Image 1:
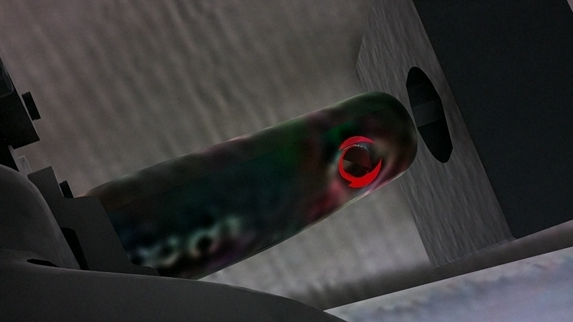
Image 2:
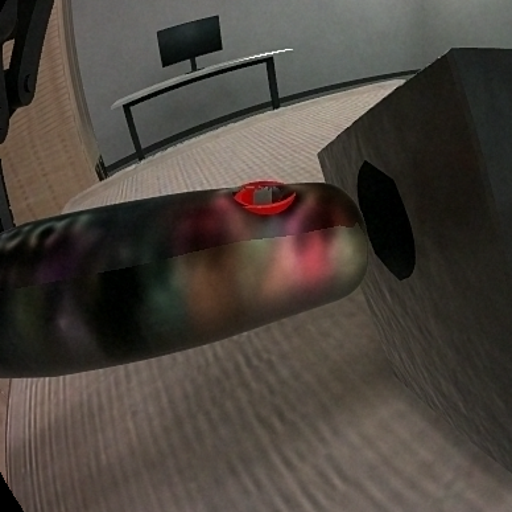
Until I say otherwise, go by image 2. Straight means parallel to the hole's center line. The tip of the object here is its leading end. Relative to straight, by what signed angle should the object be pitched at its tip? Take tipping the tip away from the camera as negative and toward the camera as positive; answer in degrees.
+9°
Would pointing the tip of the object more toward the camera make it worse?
No
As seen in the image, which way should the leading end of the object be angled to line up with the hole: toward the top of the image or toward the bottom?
top
